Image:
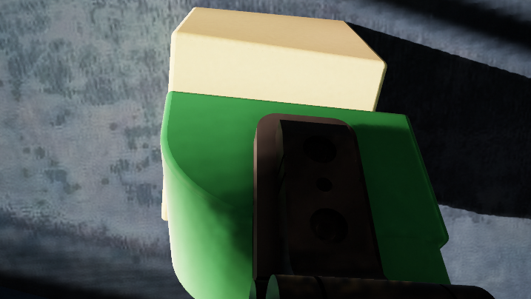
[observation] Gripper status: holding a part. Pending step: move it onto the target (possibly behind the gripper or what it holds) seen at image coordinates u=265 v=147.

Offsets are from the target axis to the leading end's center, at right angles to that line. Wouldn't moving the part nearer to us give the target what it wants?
Yes
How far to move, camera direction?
0.7 mm toward the camera.
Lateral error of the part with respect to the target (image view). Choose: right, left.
Right
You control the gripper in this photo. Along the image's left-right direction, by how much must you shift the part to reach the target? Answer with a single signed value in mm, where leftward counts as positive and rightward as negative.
+1.5 mm
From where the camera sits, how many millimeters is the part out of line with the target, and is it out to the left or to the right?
1.5 mm, to the right
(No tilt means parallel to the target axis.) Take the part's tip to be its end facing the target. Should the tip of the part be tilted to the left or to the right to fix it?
The tip should be tilted to the left.
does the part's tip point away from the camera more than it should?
no
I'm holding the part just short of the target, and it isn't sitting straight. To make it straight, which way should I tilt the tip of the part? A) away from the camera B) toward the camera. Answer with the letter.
A
